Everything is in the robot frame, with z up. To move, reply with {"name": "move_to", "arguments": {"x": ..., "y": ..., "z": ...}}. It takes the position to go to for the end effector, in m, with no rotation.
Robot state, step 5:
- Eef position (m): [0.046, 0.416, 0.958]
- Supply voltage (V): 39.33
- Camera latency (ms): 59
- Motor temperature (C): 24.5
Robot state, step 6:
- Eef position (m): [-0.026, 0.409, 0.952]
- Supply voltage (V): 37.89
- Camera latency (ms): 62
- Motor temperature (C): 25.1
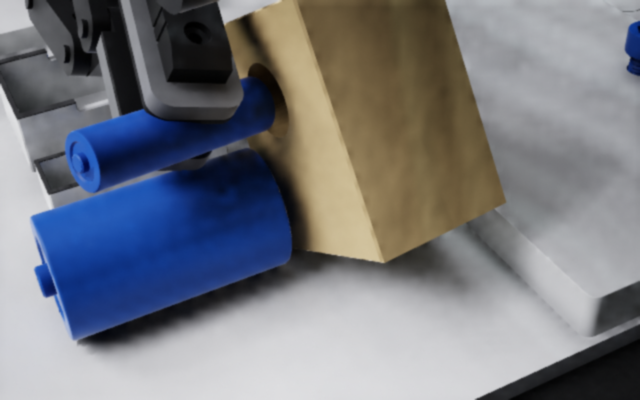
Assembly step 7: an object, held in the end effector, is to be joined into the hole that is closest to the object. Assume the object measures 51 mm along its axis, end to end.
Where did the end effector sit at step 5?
[0.046, 0.416, 0.958]
